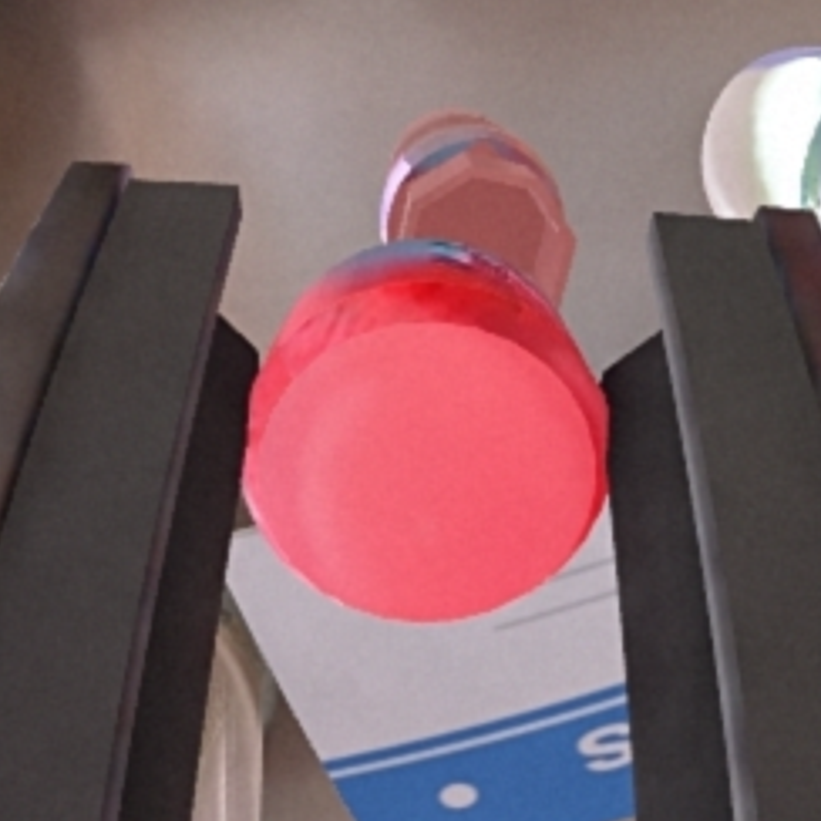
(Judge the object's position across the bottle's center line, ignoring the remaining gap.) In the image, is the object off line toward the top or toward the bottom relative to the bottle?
Toward the bottom
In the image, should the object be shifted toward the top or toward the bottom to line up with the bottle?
Toward the top
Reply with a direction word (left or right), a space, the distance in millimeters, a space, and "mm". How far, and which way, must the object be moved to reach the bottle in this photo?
right 8.6 mm
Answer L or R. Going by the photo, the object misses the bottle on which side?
L
